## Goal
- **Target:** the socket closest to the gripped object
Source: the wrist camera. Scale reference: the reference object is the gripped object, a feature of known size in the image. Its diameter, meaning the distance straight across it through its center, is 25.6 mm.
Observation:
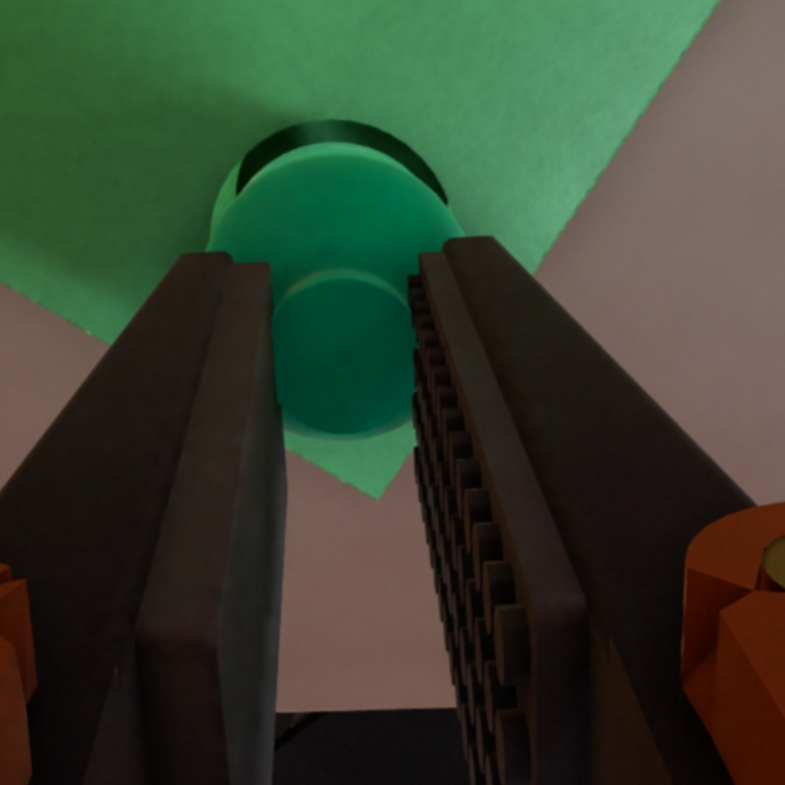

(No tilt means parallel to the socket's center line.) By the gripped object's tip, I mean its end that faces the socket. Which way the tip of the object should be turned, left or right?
It should be turned to the right.

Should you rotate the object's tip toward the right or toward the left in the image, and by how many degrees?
Toward the right, 4°

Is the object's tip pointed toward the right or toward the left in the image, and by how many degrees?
Toward the left, 4°

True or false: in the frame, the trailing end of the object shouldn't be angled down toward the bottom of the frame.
False
